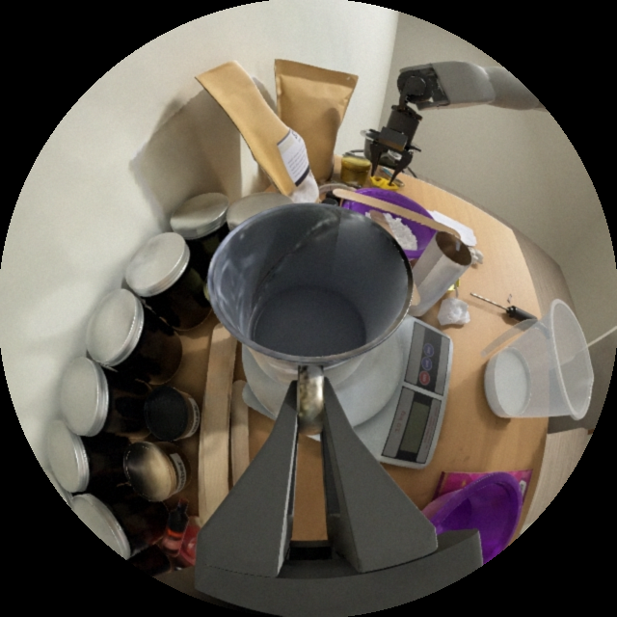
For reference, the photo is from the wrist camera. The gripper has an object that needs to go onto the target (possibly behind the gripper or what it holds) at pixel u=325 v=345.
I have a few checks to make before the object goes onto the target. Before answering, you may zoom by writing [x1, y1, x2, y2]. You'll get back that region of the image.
[180, 110, 550, 480]
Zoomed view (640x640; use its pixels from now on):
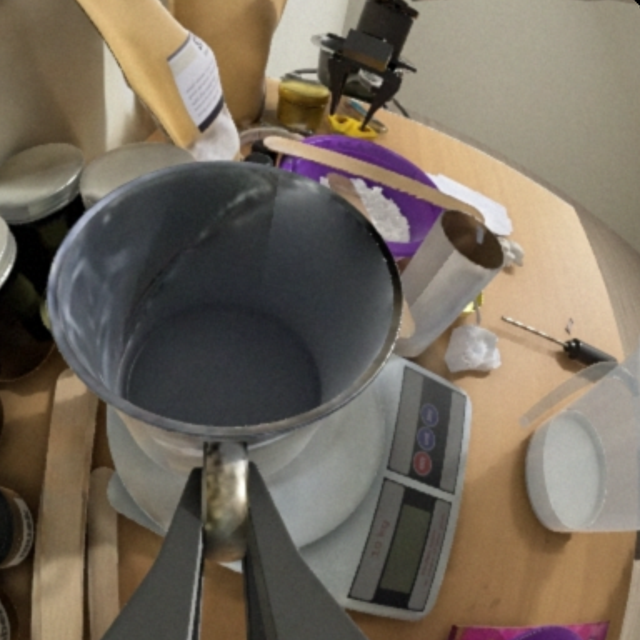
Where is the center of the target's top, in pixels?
(251, 408)
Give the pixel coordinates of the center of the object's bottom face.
(222, 388)
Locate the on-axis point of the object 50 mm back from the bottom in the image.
(224, 328)
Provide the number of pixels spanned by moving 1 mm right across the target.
1.9
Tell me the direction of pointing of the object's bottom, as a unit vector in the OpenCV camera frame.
[-0.01, 0.51, 0.86]
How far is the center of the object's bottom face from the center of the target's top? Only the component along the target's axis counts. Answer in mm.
Can't tell exactly from this far: roughly 18 to 39 mm. A closer look would settle it.
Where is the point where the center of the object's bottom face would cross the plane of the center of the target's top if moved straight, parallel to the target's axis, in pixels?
(219, 406)
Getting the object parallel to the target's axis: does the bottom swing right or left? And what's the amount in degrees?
left, 2°
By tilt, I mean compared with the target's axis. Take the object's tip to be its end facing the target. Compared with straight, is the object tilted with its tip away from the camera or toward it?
It's tilted with its tip toward the camera.
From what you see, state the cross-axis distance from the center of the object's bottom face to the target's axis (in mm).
16.9 mm
